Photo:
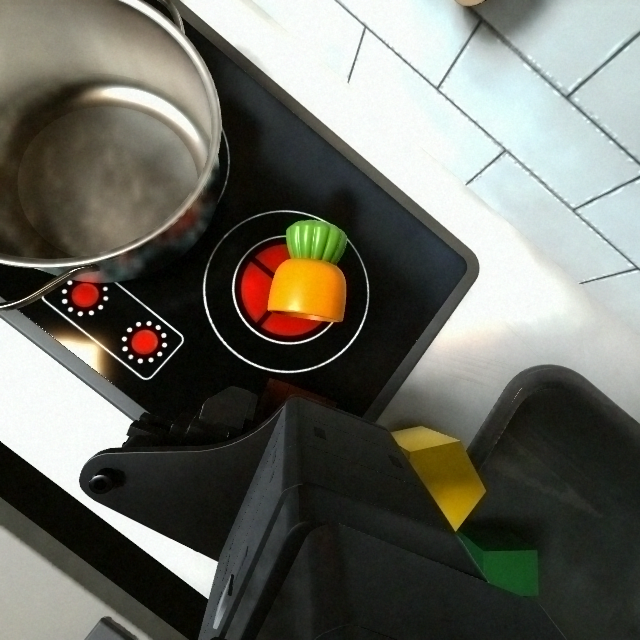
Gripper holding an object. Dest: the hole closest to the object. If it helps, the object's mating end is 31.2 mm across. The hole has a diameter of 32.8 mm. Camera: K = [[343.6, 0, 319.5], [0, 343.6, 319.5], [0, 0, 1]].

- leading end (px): (303, 390)
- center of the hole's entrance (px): (305, 316)
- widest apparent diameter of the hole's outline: 68 px
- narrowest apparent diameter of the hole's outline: 4 px
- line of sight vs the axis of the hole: 86°
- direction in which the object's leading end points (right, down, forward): [0.35, -0.91, 0.24]
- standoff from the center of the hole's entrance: 33.4 mm
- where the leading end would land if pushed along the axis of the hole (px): (314, 315)
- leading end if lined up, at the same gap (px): (295, 384)
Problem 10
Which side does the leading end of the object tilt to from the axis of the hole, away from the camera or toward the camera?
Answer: away
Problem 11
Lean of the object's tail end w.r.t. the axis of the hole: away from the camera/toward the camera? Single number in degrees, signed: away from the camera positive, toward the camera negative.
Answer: -10
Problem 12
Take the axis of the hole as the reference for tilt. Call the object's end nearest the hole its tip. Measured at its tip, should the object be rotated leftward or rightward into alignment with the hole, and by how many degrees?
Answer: Leftward, 13°
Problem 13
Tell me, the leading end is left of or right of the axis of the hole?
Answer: right
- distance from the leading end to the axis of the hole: 15.6 mm
